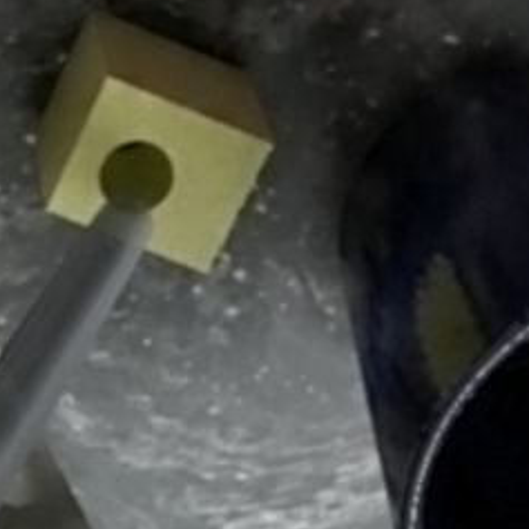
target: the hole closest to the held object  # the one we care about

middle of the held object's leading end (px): (124,224)
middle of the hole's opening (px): (136,177)
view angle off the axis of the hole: 20.6 degrees
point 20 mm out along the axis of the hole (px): (147,222)
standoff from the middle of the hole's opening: 10 mm
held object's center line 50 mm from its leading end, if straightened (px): (152,357)
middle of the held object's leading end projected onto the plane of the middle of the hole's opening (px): (119,201)
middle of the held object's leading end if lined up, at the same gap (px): (141,200)
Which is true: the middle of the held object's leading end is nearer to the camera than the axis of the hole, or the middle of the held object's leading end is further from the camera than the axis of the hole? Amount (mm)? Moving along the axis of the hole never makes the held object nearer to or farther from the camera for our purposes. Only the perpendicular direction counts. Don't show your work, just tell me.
further, 3 mm
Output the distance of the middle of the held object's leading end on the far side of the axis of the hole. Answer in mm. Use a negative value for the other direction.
3
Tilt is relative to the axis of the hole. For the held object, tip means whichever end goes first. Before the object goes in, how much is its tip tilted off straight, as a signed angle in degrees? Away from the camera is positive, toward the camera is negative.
+11.1°
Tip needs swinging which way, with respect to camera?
Toward the camera.
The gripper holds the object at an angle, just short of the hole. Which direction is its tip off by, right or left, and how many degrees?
Right, 10.4 degrees
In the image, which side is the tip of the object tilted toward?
Right
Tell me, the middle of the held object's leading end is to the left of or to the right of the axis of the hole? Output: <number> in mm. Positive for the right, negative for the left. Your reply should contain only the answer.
-4
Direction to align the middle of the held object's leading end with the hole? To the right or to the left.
right
